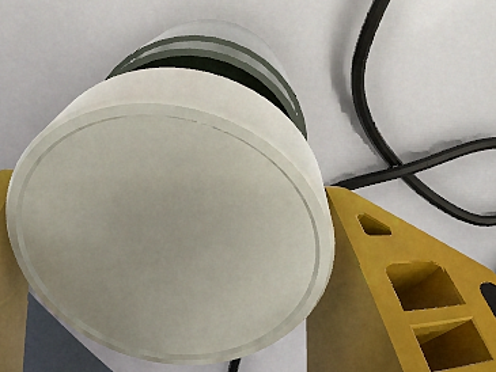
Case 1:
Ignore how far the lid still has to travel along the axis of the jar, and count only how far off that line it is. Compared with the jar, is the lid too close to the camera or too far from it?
Too far

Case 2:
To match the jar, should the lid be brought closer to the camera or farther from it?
Closer

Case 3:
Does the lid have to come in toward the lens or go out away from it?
in

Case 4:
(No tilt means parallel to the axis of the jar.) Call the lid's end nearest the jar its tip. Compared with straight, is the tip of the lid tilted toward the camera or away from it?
The tip is tilted 5° toward the camera.

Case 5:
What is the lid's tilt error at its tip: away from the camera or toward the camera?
The tip is off by 5° toward the camera.

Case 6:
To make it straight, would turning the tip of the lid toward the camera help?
No
